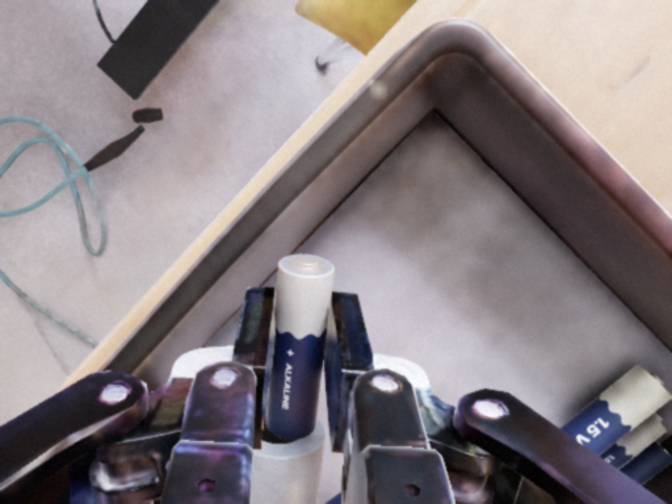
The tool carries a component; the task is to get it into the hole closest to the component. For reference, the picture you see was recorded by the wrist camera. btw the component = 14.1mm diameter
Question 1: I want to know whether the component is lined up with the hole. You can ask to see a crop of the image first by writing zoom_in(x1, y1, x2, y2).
zoom_in(200, 220, 450, 470)
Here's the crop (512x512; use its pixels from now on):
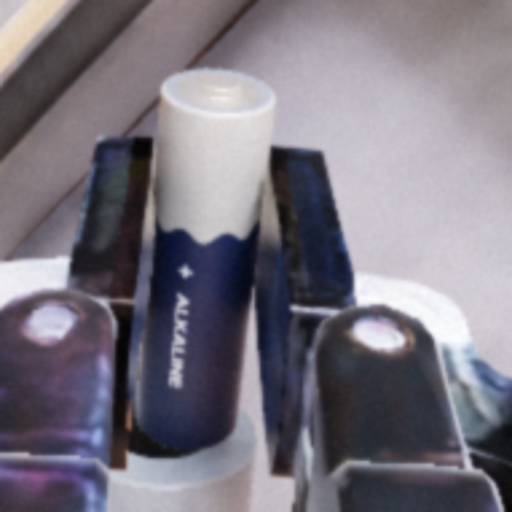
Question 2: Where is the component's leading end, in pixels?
(186, 417)
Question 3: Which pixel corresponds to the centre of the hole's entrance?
(160, 428)
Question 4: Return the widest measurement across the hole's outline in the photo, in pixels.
110 px
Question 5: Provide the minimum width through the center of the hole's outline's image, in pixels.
58 px
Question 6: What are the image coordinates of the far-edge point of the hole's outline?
(163, 401)
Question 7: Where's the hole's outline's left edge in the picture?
(105, 424)
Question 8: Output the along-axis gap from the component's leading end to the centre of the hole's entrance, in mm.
1.9 mm
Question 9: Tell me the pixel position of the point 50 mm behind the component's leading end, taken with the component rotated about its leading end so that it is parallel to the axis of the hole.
(219, 63)
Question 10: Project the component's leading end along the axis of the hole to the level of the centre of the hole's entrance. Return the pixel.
(185, 429)
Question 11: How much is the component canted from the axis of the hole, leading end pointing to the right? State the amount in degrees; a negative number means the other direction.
0.0
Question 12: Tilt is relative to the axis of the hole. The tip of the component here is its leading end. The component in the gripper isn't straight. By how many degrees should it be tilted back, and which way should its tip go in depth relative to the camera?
9.6°, tip toward the camera
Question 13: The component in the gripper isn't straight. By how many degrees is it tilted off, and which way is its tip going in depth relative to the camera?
9.6°, tip away from the camera
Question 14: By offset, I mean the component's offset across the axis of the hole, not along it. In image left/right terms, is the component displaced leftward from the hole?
No
